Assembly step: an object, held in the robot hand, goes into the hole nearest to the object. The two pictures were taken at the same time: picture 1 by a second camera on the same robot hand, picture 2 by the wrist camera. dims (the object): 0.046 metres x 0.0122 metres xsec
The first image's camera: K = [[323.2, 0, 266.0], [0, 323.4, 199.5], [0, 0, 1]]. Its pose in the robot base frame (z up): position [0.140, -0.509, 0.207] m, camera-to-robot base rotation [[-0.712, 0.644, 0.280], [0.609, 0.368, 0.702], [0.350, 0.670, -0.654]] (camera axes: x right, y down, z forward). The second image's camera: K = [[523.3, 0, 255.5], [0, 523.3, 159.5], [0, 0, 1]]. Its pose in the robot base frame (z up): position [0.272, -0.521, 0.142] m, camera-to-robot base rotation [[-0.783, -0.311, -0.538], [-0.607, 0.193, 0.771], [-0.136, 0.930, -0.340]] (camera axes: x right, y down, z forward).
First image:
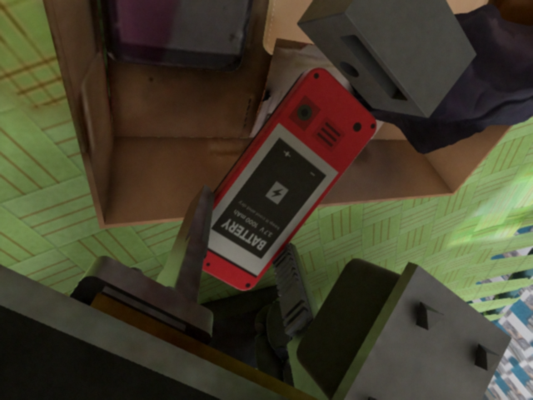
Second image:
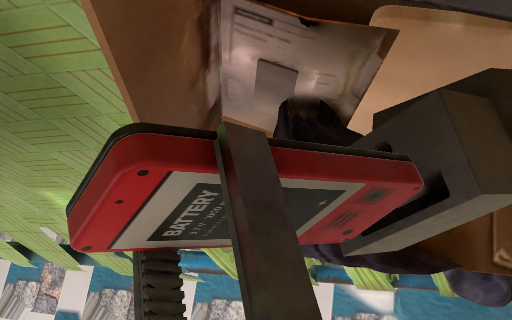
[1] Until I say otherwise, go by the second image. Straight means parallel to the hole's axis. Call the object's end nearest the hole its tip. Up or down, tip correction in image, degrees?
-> Up 2°

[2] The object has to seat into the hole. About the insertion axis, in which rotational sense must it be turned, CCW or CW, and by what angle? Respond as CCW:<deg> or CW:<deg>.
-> CW:8

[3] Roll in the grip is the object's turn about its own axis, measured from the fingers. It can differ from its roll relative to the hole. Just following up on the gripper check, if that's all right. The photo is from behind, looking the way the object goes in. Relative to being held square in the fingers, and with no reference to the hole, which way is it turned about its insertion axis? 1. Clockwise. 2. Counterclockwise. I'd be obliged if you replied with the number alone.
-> 1

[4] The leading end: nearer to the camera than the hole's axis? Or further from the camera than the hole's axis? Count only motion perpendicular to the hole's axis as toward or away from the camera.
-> Nearer

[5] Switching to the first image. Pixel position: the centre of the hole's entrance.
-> (375, 70)

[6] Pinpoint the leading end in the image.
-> (346, 94)

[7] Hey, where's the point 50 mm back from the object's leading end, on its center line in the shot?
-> (283, 176)

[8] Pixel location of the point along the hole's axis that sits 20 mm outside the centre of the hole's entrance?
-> (350, 103)

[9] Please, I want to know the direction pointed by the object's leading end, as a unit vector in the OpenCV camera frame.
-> [0.60, -0.79, -0.10]

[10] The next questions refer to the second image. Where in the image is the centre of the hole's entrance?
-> (397, 203)

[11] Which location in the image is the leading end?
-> (380, 201)

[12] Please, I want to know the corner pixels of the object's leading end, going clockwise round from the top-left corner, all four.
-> (339, 214), (412, 158), (427, 187), (351, 240)

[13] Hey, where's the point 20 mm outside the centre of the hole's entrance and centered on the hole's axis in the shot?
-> (365, 204)

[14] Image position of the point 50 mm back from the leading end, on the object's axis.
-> (279, 198)

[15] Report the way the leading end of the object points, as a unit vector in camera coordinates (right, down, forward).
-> [0.79, 0.07, 0.61]

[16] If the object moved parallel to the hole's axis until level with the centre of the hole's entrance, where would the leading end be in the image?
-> (410, 201)

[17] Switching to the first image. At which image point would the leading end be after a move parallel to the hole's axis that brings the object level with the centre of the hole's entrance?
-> (370, 61)
